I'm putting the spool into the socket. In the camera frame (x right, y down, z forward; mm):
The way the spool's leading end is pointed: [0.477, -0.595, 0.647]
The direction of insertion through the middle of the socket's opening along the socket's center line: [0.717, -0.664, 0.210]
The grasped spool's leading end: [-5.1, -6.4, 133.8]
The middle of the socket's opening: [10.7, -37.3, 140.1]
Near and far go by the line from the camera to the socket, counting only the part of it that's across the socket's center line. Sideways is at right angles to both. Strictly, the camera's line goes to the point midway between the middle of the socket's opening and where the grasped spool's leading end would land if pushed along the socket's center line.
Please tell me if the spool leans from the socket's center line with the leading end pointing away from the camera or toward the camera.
Away
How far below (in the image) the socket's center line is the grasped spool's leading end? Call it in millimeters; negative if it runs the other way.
11.9
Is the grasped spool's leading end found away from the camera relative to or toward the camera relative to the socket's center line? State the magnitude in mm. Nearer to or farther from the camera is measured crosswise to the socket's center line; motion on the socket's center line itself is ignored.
Toward, 0.6 mm
